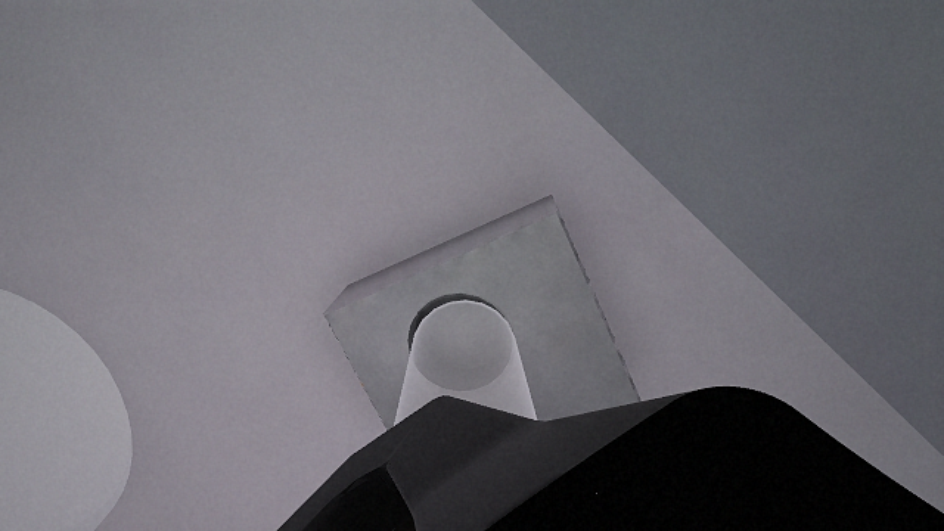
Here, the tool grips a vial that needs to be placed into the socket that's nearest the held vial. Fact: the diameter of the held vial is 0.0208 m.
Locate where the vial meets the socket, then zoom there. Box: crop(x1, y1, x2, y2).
crop(340, 200, 560, 420)
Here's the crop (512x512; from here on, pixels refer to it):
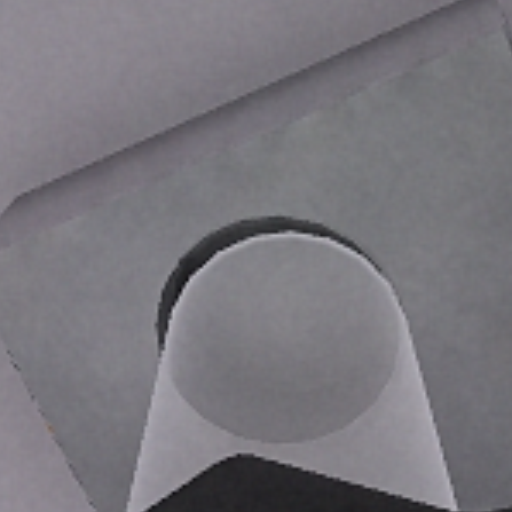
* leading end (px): (287, 343)
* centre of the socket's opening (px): (277, 332)
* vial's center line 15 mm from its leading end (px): (288, 410)
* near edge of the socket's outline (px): (300, 218)
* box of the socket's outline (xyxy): [157, 217, 399, 443]
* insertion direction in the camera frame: [0.06, -0.26, 0.96]
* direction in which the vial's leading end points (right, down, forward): [-0.02, -0.21, 0.98]
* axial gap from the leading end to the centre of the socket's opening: 1.9 mm
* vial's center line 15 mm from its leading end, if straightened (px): (272, 420)
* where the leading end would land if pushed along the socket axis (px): (289, 335)

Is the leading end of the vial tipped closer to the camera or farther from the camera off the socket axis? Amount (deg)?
4 deg farther

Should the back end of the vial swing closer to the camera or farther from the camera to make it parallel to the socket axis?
farther

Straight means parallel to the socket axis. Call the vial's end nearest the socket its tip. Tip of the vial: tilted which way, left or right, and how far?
4° to the left

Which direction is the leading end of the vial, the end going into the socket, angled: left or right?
left
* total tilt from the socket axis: 6 deg
